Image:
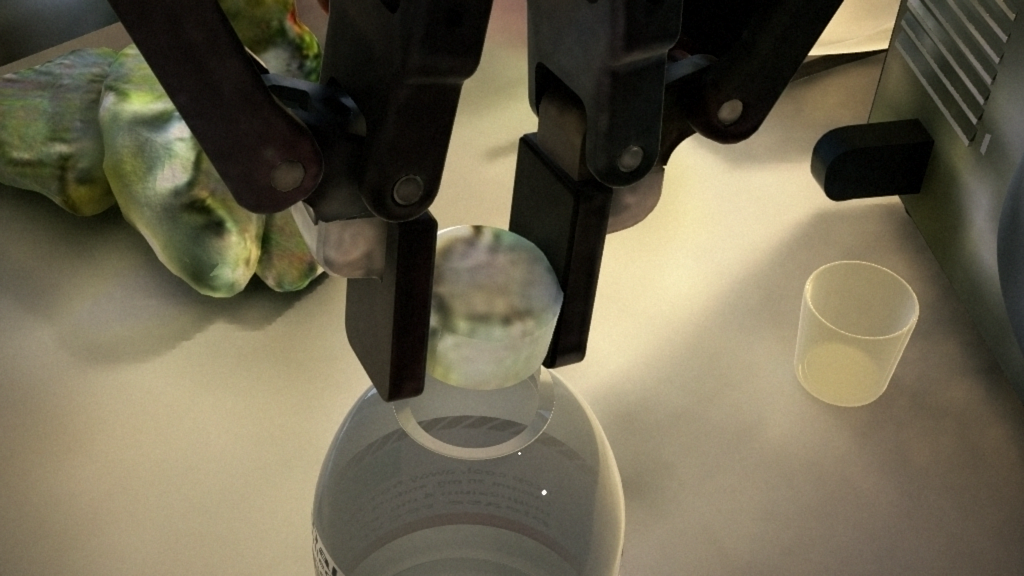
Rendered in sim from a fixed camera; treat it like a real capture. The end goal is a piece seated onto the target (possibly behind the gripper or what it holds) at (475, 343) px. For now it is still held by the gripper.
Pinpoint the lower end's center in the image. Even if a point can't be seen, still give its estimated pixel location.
(473, 330)
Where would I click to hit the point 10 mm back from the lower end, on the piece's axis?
(482, 291)
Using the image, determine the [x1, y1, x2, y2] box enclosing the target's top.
[408, 297, 542, 394]
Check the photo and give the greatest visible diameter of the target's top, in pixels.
134
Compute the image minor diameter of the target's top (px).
97
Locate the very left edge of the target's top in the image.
(407, 341)
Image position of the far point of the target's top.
(477, 296)
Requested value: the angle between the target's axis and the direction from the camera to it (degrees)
44
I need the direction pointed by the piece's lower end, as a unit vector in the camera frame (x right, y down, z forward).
[-0.18, 0.68, 0.71]
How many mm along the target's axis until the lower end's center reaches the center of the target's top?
3.8 mm
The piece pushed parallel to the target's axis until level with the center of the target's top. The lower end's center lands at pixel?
(472, 344)
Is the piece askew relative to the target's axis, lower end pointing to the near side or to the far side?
Far side
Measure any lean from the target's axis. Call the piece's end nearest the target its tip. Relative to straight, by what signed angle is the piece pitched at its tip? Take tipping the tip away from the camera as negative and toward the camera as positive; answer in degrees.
-2°
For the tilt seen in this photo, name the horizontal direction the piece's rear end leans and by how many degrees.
Right, 8°
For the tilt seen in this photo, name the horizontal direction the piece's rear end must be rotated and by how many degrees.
Left, 8°
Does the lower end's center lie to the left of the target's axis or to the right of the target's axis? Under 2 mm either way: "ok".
ok
